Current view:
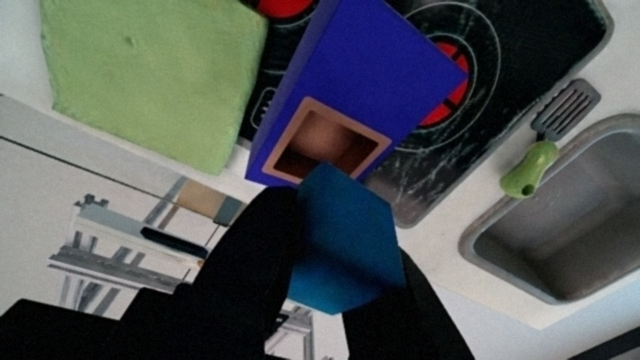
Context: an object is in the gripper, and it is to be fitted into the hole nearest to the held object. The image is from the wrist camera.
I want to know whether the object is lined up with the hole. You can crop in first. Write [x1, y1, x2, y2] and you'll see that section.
[160, 50, 470, 360]
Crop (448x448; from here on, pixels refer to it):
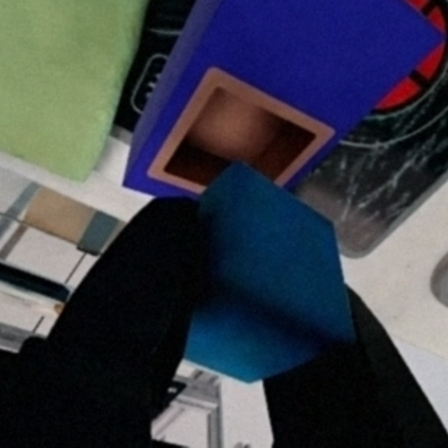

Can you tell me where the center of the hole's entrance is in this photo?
[237, 154]

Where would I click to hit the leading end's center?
[247, 224]

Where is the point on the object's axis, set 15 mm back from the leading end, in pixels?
[243, 276]

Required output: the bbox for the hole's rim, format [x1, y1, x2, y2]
[161, 84, 318, 203]

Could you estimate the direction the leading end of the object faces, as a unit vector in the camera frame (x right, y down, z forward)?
[0.08, -0.67, 0.74]

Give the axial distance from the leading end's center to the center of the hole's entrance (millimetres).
26

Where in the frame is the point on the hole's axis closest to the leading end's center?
[245, 223]

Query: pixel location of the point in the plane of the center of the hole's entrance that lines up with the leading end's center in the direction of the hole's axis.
[239, 154]

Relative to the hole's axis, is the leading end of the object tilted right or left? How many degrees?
8° right

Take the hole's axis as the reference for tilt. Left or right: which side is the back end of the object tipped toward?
Left

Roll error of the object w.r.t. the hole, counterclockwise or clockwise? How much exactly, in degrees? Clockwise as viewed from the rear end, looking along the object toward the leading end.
6° clockwise

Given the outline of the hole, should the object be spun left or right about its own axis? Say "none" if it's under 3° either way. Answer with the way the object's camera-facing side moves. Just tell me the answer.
left

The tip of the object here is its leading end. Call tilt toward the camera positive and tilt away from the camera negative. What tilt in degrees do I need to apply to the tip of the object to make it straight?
+6°

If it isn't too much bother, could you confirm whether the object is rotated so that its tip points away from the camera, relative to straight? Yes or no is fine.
Yes
